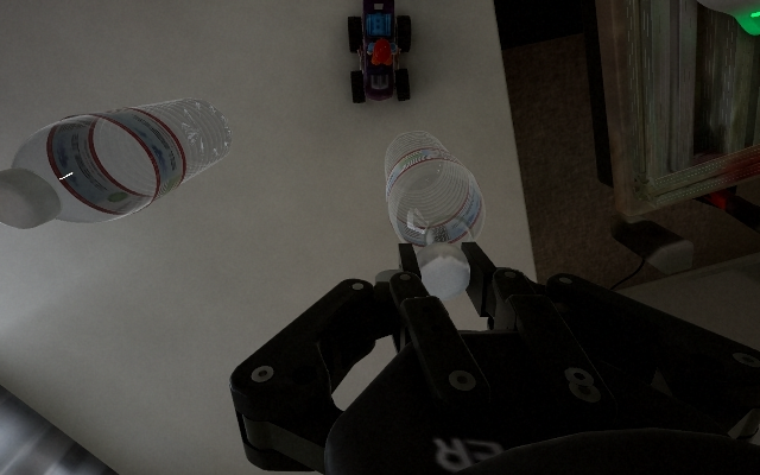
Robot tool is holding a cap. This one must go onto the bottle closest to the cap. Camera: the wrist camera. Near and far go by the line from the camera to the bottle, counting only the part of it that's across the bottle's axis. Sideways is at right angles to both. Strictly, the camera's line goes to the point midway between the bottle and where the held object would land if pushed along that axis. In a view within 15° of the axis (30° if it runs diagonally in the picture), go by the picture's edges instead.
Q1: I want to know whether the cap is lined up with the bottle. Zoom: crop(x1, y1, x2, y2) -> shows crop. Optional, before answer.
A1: crop(390, 200, 540, 350)
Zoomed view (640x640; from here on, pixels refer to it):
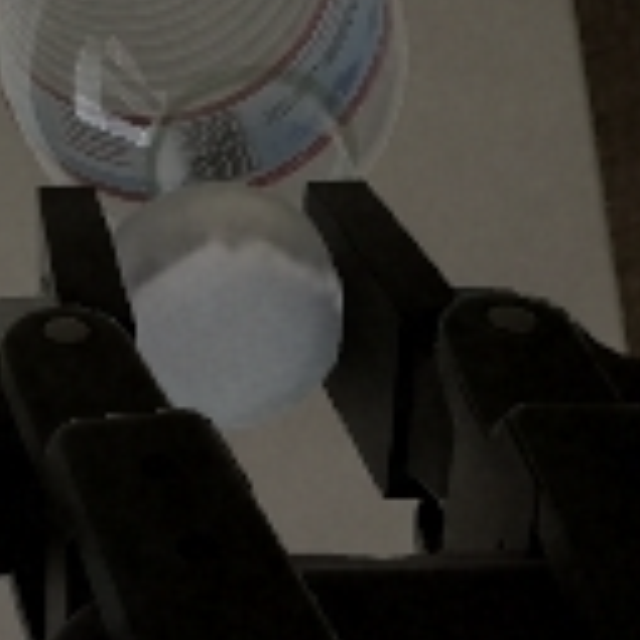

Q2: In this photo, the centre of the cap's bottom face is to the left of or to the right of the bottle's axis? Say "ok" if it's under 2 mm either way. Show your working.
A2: Leading end at [207, 283], bottle at [267, 203]
Gap along the axis ≈ 8.3 mm
Pushed straight on, it lands at [196, 247]
Its miss has a component of 82.5 px to the left
Scale that way ≈ 8.22 px/mm
Offset = 82.5 / 8.22 = 10.0 mm
Final answer: Left

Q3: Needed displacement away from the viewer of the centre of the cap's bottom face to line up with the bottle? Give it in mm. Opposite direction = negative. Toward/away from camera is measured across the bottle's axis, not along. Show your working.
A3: Leading end at [207, 283], bottle at [267, 203]
Gap along the axis ≈ 8.3 mm
Pushed straight on, it lands at [196, 247]
Its miss has a component of 17.1 px away from the viewer
Scale that way ≈ 6.91 px/mm
Offset = 17.1 / 6.91 = 2.5 mm
Final answer: -2.5
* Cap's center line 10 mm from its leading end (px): [224, 332]
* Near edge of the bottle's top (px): [239, 127]
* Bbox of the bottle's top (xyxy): [176, 120, 358, 281]
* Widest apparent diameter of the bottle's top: 187 px
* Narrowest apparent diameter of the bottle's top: 155 px
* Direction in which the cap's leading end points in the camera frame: [-0.03, -0.47, 0.88]
